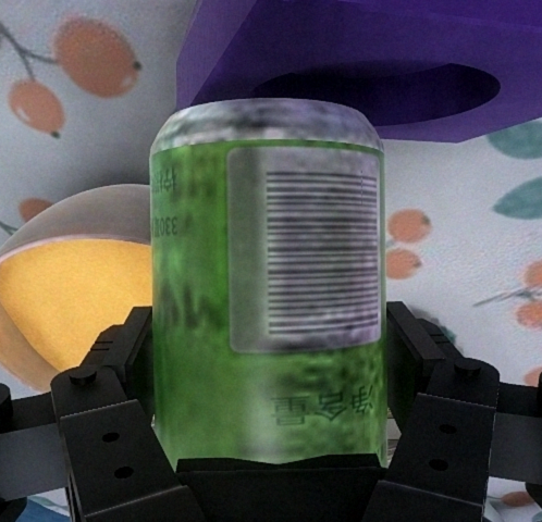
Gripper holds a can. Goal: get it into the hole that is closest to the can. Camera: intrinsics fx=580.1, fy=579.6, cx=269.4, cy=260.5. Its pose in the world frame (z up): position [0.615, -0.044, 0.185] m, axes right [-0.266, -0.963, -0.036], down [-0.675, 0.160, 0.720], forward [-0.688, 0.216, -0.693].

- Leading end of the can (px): (266,122)
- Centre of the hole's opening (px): (369,100)
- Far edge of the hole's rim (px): (360,127)
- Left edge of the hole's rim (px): (247,103)
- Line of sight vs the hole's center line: 75°
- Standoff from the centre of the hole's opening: 4.6 mm
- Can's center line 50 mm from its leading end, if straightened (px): (268,323)
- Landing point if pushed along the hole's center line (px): (266,104)

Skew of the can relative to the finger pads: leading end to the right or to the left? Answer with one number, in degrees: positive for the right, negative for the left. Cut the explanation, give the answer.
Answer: 0

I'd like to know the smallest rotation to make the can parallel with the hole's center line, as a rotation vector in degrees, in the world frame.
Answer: [0, 1, 0]

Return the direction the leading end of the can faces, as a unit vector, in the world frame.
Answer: [0.69, -0.15, -0.70]

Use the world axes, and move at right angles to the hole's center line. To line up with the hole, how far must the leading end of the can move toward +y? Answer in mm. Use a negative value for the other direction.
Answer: -24.6

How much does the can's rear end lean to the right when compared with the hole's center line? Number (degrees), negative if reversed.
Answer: 0

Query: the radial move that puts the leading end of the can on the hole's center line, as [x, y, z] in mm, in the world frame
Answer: [-4.7, -24.6, 0.9]

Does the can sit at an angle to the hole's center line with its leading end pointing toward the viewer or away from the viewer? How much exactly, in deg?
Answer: Toward, 1°

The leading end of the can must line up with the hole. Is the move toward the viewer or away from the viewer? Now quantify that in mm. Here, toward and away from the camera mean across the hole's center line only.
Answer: Toward, 0.7 mm
